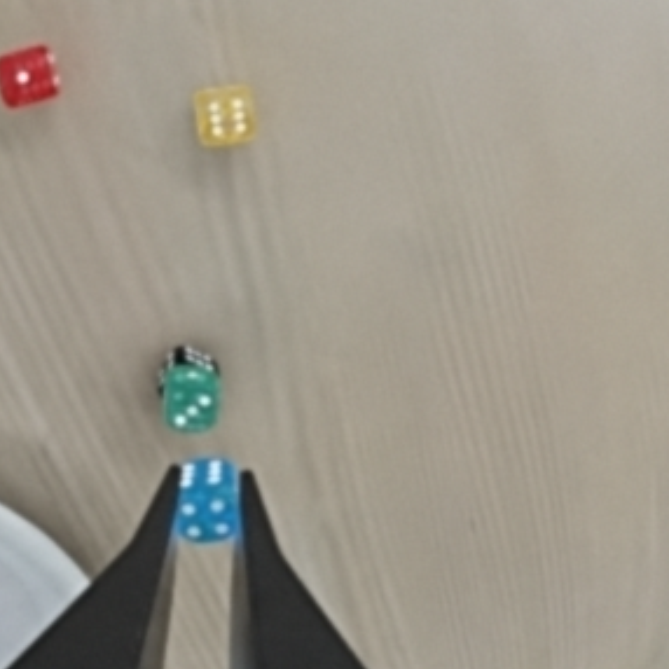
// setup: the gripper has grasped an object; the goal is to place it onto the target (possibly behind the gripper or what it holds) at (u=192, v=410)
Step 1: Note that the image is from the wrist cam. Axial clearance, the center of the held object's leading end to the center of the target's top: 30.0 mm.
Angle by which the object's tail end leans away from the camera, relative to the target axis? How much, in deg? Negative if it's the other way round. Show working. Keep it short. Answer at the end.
Leading end at [208, 482]
10 mm back along its center line: [206, 508]
If it were straight, that would be at [211, 508]
The difference has a component of 0.6 px towards the camera
At about 3.75 px/mm, that's 0.6 / 3.75 = 0.2 mm
Its tail end leans asin(0.2 / 10) = 1° that way, so its leading end points away from the camera
Final answer: -1
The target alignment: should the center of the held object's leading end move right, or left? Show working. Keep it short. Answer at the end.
Leading end at [208, 482], target at [192, 410]
Gap along the axis ≈ 30.0 mm
Pushed straight on, it lands at [199, 418]
Its miss has a component of 6.2 px right
Scale that way ≈ 3.84 px/mm
Offset = 6.2 / 3.84 = 1.6 mm
Final answer: left
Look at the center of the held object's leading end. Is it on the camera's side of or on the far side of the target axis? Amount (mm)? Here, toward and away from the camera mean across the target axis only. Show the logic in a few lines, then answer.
Leading end at [208, 482], target at [192, 410]
Gap along the axis ≈ 30.0 mm
Pushed straight on, it lands at [199, 418]
Its miss has a component of 8.8 px away from the camera
Scale that way ≈ 3.35 px/mm
Offset = 8.8 / 3.35 = 2.6 mm
Final answer: 2.6 mm to the far side
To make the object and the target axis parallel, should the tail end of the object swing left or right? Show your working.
Leading end at [208, 482]
10 mm back along its center line: [206, 508]
If it were straight, that would be at [211, 508]
The difference has a component of 5.3 px left
At about 4.73 px/mm, that's 5.3 / 4.73 = 1.1 mm
Its tail end leans asin(1.1 / 10) = 6° that way, so its leading end points right
Final answer: right
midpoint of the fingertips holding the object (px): [213, 489]
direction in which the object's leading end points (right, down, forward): [0.03, -0.29, 0.96]
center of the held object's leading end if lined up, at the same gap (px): [199, 473]
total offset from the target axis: 3.1 mm
